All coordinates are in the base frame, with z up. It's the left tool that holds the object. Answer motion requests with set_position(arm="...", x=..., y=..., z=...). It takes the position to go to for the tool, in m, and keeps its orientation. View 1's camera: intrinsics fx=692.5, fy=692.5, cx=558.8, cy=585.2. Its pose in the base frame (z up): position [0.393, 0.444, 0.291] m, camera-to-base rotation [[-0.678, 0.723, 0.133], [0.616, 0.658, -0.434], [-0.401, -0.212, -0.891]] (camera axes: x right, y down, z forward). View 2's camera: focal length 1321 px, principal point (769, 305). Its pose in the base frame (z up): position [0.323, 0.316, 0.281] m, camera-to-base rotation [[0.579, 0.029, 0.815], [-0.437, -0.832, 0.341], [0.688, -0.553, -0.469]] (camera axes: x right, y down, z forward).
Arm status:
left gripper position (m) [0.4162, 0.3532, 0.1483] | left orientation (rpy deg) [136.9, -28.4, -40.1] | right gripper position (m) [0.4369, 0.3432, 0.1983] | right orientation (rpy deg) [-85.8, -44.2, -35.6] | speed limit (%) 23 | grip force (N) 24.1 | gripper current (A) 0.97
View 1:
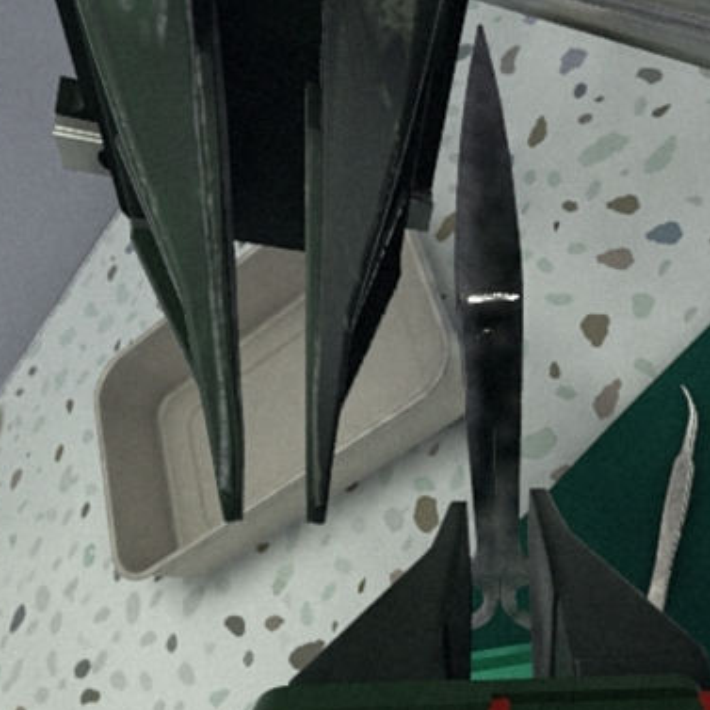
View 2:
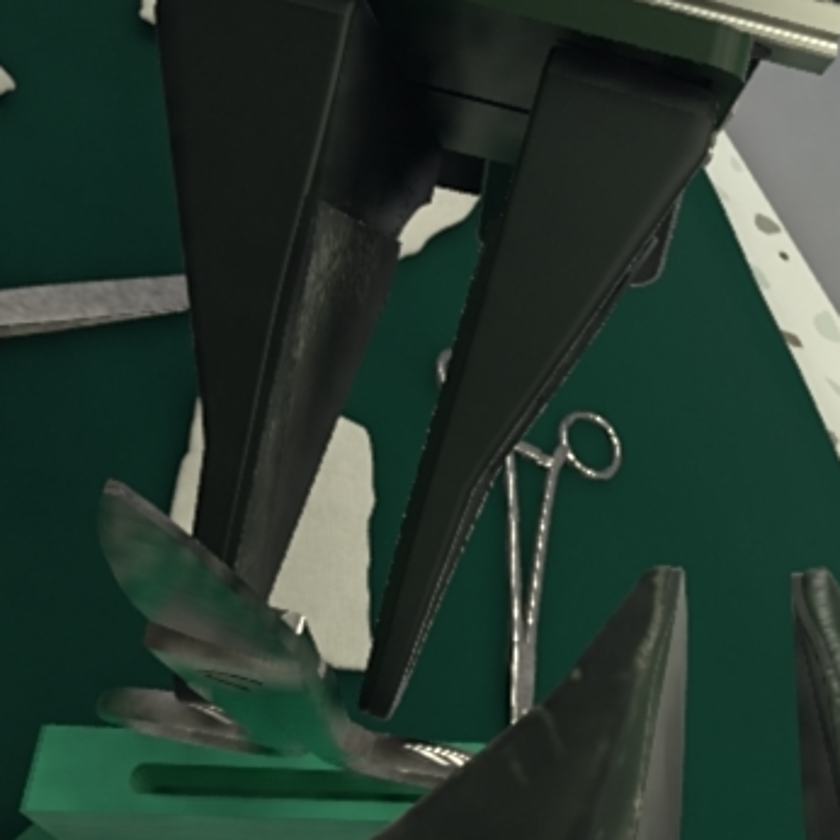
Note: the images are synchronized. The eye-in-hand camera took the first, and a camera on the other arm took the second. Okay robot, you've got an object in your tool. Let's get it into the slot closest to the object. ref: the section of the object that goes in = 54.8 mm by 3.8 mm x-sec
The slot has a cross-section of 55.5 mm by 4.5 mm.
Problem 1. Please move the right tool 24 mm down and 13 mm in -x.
set_position(arm="right", x=0.4239, y=0.3432, z=0.1743)
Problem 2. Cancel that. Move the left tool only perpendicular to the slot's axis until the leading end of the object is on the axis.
set_position(arm="left", x=0.4159, y=0.3527, z=0.1481)
